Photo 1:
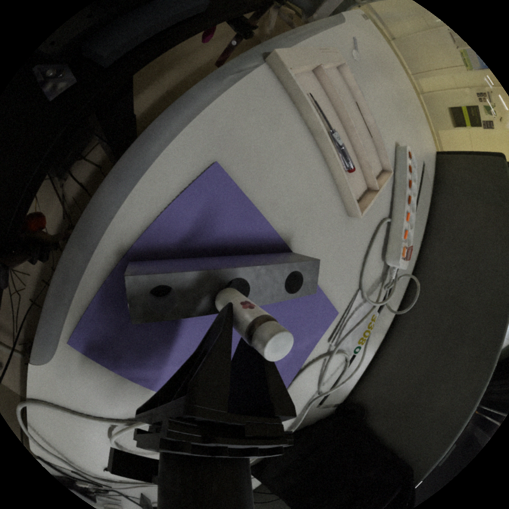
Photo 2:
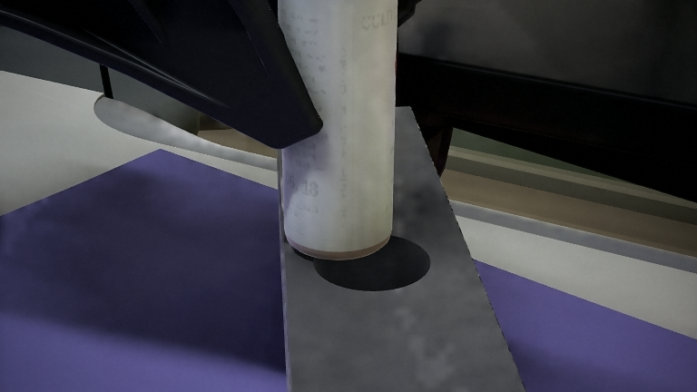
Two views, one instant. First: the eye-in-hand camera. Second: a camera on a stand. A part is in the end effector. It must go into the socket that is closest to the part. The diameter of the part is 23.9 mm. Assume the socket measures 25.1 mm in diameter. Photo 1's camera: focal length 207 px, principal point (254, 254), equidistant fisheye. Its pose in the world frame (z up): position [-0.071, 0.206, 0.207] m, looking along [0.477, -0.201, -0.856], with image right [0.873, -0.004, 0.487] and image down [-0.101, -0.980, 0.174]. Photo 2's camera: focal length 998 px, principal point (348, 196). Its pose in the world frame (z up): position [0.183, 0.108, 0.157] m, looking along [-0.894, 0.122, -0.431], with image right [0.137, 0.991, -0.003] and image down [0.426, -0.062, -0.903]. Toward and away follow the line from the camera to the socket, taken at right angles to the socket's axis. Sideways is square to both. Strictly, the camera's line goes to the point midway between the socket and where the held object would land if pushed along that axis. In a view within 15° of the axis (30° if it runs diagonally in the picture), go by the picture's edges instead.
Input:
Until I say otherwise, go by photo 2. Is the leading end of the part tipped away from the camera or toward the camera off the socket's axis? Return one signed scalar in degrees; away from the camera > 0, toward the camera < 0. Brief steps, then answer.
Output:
If it were straight, the part would be seen about 62° from end-on
It's seen about 62° from end-on
Its rear end leans 62 - 62 = 0°
=> 0
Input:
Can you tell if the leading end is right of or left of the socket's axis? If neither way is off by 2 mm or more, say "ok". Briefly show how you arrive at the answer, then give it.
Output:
Leading end at (338, 237), socket at (371, 260)
Gap along the axis ≈ 0.7 mm
Pushed straight in, it lands at (338, 240)
Its miss has a component of 33.6 px left
Scale that way ≈ 4.59 px/mm
Offset = 33.6 / 4.59 = 7.3 mm
=> left
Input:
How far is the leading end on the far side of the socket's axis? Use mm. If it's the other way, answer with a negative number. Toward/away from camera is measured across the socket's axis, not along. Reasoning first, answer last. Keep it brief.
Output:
Photo 2: leading end at (338, 237), socket at (371, 260)
Photo 1: leading end at (227, 299), socket at (237, 291)
Let g be the gap along the axis, d the offset away from photo 2's camera, and s the offset to the right in photo 2
s ≈ -7.3 mm
In photo 2 it looks 5.1 mm out along the axis: 0.87 g + 0.49 d + 0.01 s = 5.1
In photo 1 it looks -2.3 mm out along the axis: 0.53 g - 0.68 d - 0.5 s = -2.3
Solving: g = 0.7 mm, d = 9.3 mm
=> 9.3
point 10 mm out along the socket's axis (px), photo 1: (242, 295)
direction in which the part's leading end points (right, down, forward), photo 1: [-0.49, -0.17, 0.86]
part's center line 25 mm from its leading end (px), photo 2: (338, 132)
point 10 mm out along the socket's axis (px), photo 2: (372, 219)
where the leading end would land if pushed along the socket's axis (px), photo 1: (227, 299)
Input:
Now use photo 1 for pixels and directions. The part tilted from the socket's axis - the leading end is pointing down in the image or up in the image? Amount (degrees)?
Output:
0 deg
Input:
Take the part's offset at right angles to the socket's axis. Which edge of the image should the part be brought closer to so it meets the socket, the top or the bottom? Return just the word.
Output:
top
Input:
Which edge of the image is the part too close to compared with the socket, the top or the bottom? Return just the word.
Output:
bottom
